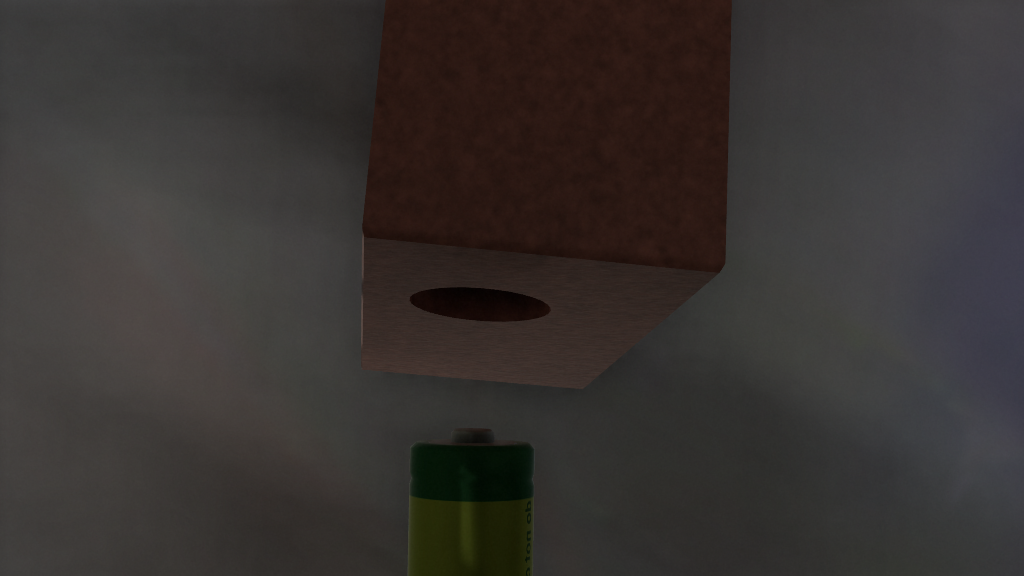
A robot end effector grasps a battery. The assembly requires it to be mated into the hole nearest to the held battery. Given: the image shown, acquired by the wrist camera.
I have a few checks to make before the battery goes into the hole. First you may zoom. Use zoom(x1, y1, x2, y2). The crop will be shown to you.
zoom(280, 156, 700, 576)
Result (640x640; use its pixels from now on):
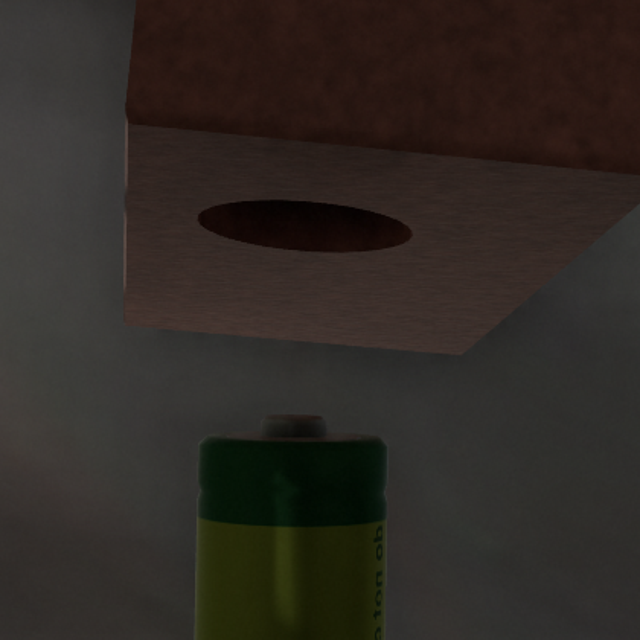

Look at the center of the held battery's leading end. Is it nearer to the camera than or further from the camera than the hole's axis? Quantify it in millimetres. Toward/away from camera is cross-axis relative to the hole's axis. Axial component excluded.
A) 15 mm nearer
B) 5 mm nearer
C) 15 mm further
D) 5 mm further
D

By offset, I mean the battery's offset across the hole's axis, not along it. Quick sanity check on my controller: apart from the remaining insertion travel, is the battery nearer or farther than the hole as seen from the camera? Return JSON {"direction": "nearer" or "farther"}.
{"direction": "farther"}

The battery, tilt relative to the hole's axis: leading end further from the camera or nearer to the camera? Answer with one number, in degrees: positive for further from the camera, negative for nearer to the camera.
-11

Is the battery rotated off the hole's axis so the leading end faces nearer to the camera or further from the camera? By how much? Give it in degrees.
Nearer, 11°

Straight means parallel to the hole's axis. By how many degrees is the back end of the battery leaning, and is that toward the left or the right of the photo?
3°, toward the right.

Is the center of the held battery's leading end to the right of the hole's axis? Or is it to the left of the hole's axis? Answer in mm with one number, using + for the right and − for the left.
0
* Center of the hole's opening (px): x=305, y=227
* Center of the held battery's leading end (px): x=293, y=416
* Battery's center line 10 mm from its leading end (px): x=290, y=602
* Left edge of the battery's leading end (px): x=199, y=414
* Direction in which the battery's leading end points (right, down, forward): [0.02, -1.00, 0.06]

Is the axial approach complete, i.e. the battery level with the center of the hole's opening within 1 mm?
No
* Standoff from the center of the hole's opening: 9 mm
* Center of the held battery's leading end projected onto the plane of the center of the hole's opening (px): x=306, y=247
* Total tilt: 11°
